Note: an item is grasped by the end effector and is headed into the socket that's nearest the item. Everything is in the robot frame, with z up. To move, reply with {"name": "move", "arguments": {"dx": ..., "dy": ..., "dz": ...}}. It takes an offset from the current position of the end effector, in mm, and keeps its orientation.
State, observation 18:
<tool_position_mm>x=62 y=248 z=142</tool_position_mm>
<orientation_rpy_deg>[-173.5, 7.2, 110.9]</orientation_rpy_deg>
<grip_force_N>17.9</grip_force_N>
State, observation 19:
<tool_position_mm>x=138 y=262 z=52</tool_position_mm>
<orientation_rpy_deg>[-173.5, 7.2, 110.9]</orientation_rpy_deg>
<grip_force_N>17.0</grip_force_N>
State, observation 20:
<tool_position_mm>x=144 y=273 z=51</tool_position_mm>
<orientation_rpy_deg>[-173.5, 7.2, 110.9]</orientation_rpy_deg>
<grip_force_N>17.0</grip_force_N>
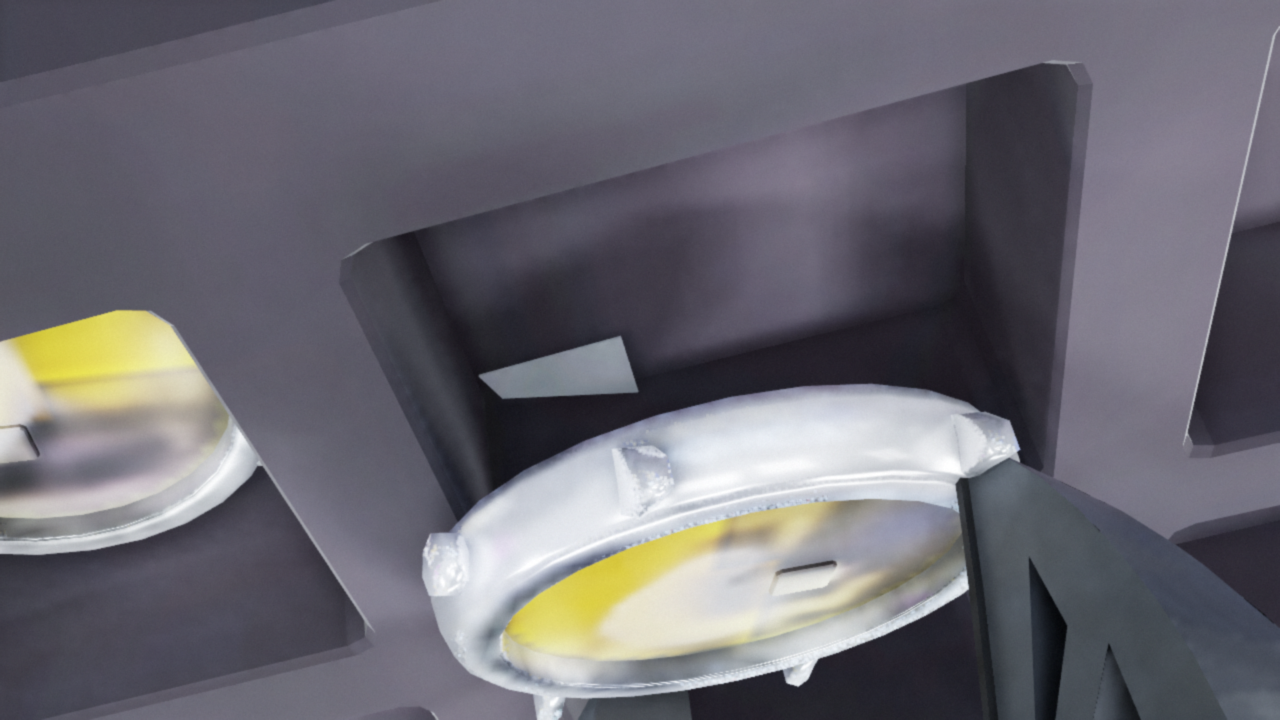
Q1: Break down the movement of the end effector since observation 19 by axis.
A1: x=6 y=11 z=-1
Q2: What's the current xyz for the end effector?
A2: x=144 y=273 z=51
